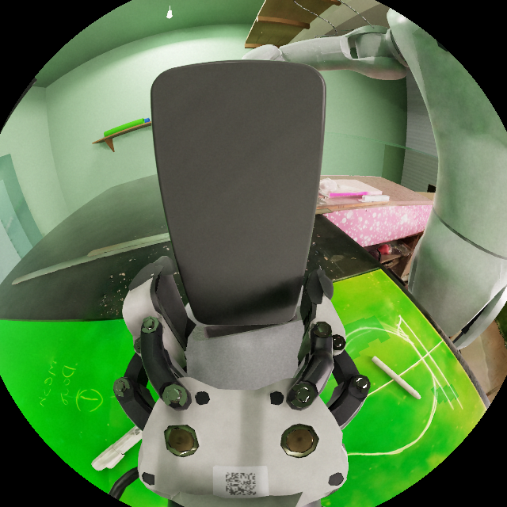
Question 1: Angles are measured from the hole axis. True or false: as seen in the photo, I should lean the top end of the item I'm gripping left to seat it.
True
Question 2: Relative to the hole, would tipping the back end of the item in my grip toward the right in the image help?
No
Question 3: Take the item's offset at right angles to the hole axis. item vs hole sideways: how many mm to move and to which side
4.7 mm, right
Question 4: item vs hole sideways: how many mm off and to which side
4.7 mm, left
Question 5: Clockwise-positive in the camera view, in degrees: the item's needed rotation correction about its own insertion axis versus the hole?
-9.9°
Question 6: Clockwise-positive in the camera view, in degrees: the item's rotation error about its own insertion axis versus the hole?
9.9°
